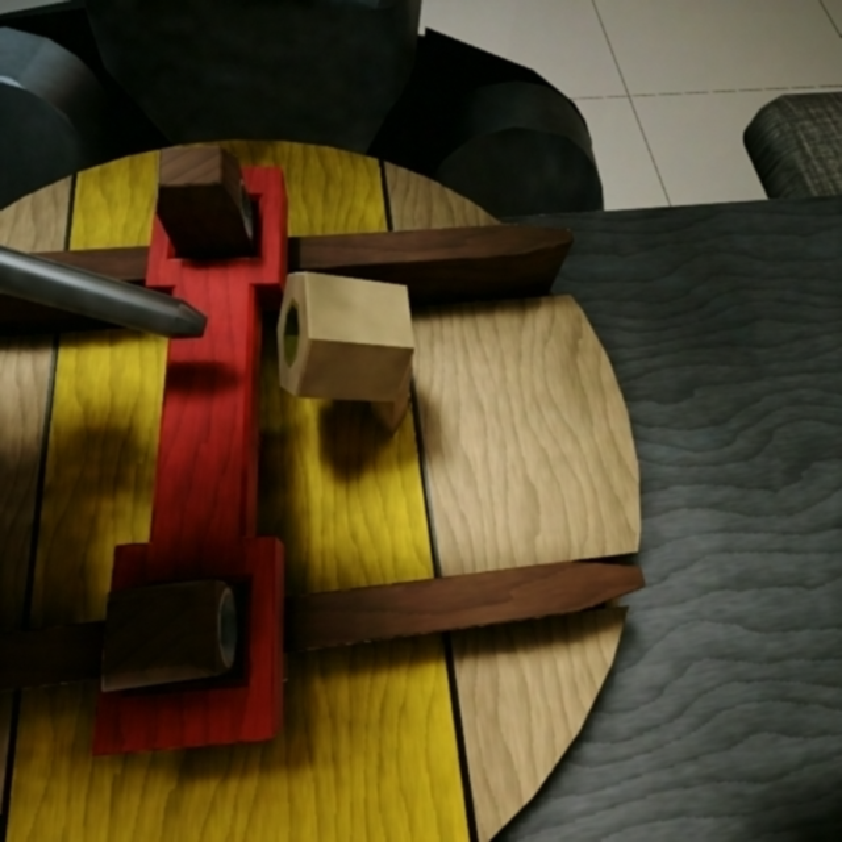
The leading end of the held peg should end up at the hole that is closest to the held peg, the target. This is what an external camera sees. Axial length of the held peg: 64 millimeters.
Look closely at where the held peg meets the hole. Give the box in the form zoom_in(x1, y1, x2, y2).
zoom_in(0, 120, 450, 570)
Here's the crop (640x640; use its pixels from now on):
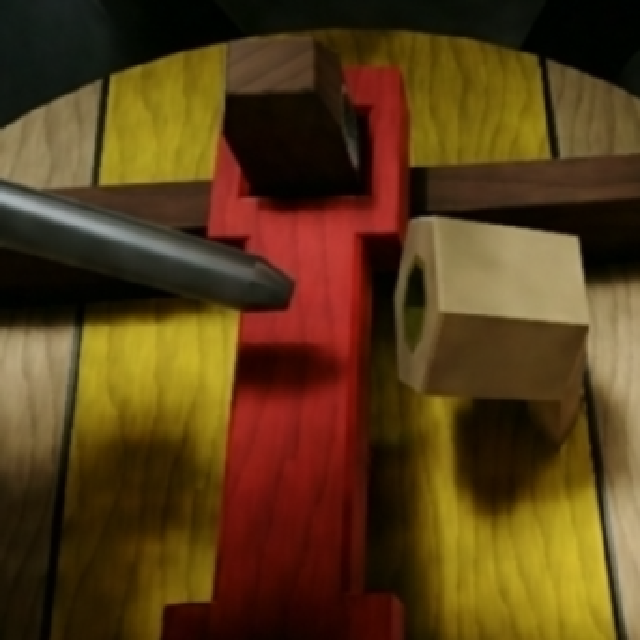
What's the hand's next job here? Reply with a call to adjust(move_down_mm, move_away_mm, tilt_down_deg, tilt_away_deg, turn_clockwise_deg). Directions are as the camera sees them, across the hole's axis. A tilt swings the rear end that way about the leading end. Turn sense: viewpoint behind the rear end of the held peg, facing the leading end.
adjust(-0.4, 3.0, 11, -7, 0)
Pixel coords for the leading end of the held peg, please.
(292,295)
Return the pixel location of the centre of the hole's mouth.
(414,303)
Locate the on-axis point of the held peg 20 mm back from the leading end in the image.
(120,246)
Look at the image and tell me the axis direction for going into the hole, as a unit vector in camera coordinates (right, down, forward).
[0.89, 0.02, 0.45]
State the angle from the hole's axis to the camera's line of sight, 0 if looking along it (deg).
76.6
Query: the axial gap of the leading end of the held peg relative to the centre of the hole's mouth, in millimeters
17
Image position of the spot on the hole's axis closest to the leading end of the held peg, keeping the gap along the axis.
(290,292)
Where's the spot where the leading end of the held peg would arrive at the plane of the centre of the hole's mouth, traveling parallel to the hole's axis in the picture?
(419,306)
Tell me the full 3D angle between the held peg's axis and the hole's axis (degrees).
13.4
